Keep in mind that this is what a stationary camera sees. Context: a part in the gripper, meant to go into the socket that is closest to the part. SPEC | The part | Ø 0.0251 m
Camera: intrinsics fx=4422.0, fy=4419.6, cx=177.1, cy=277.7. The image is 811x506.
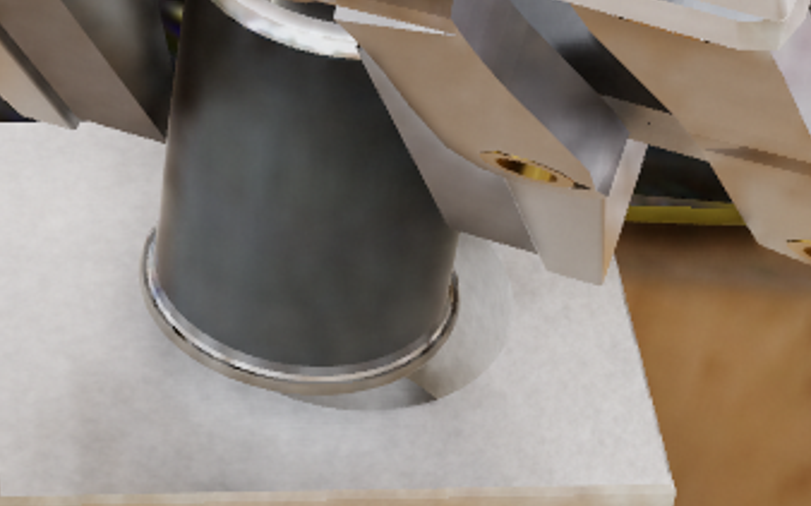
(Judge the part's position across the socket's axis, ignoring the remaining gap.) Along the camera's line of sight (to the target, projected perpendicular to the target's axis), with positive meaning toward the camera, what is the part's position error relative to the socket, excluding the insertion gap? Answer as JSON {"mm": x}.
{"mm": 3}

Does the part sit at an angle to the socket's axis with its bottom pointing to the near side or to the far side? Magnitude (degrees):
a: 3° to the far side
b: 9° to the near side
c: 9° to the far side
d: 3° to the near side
d

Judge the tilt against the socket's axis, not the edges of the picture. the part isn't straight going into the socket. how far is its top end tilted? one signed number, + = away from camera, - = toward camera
+3°

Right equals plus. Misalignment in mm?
-4 mm

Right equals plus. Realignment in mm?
4 mm
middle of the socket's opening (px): (348, 290)
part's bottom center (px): (299, 286)
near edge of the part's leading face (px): (281, 393)
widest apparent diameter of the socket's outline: 334 px
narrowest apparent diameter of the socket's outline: 231 px
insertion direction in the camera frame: [-0.09, 0.71, 0.70]
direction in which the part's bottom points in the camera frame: [-0.10, 0.75, 0.65]
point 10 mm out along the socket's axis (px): (363, 198)
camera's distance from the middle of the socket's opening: 34.7 cm
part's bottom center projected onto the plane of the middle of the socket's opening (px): (295, 309)
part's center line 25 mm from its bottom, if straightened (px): (336, 44)
